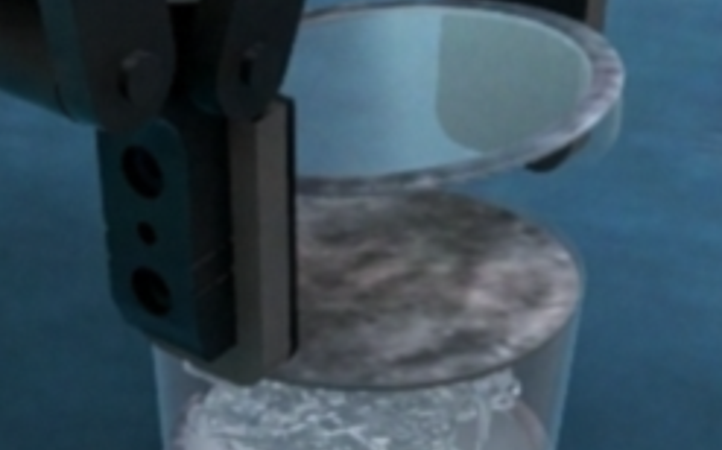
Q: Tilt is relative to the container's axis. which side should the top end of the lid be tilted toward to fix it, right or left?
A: right
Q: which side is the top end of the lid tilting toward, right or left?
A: left
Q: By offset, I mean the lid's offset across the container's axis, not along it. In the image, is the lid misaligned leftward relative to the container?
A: No
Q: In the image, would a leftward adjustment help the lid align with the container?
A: Yes
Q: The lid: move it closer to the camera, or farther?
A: Closer
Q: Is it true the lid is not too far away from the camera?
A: No
